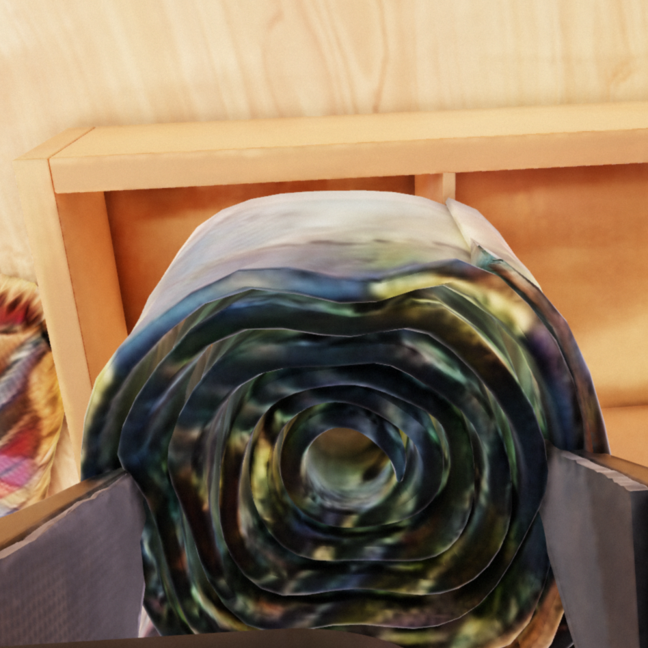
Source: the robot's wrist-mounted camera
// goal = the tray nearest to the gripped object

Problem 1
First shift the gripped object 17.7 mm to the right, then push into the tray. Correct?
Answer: No. That move goes the wrong way. Swing the gripped object's back end 3° to the right, pivoting on its leading end. Shift the gripped object 17.7 mm to the left. Then guide it straight in.
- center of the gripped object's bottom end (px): (347, 364)
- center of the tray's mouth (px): (269, 362)
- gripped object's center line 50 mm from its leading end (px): (351, 477)
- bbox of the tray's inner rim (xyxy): [53, 171, 444, 527]
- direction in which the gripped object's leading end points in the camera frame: [-0.04, -0.42, 0.91]
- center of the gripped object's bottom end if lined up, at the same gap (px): (269, 368)
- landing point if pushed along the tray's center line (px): (346, 359)
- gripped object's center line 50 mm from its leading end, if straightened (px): (367, 476)
